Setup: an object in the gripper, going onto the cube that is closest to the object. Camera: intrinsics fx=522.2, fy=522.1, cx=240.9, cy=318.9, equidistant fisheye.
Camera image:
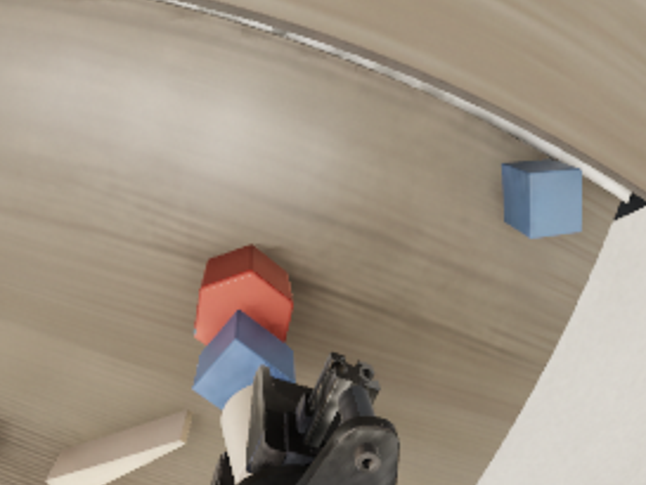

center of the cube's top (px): (244, 388)
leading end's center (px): (264, 417)
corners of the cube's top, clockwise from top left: (235, 338), (299, 385), (251, 432), (189, 389)
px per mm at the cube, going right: 2.7
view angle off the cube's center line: 32 deg
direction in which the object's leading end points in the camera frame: [-0.19, -0.48, 0.86]
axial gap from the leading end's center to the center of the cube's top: 24 mm
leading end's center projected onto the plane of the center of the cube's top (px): (264, 380)
